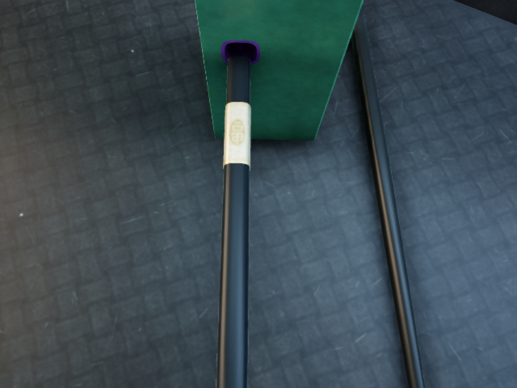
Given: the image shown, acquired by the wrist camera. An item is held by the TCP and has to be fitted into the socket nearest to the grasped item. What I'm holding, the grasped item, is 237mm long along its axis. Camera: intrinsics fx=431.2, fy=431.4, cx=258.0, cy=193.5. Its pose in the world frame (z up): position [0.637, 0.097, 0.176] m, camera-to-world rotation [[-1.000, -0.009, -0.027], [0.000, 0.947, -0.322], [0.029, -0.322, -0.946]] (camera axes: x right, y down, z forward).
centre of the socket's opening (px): (240, 53)
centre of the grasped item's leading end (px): (239, 61)
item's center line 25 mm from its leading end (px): (237, 131)
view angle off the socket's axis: 53 degrees
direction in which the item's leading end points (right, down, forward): [0.00, -0.93, 0.37]
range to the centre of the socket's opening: 13.9 cm
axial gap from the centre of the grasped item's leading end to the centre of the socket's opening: 0.8 mm
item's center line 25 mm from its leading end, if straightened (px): (236, 133)
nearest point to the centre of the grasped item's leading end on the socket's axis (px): (240, 55)
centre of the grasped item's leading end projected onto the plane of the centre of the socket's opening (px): (239, 59)

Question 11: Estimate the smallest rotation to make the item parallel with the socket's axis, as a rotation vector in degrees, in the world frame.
[-3, 0, -1]

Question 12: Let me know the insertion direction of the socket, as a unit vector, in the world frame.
[-0.01, -1.00, 0.00]

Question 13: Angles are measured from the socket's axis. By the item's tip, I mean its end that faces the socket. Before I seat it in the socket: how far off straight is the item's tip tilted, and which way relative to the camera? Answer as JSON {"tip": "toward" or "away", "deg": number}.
{"tip": "away", "deg": 3}

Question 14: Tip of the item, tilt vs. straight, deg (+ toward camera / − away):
-3°

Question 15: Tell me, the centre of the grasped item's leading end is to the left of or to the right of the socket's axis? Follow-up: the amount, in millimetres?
0.4 mm left

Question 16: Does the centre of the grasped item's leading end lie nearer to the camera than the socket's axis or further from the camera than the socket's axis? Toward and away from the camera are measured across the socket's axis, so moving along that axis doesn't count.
further

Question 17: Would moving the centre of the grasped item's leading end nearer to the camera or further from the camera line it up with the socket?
nearer

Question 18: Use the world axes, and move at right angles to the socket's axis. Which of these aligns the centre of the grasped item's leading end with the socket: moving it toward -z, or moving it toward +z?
+z
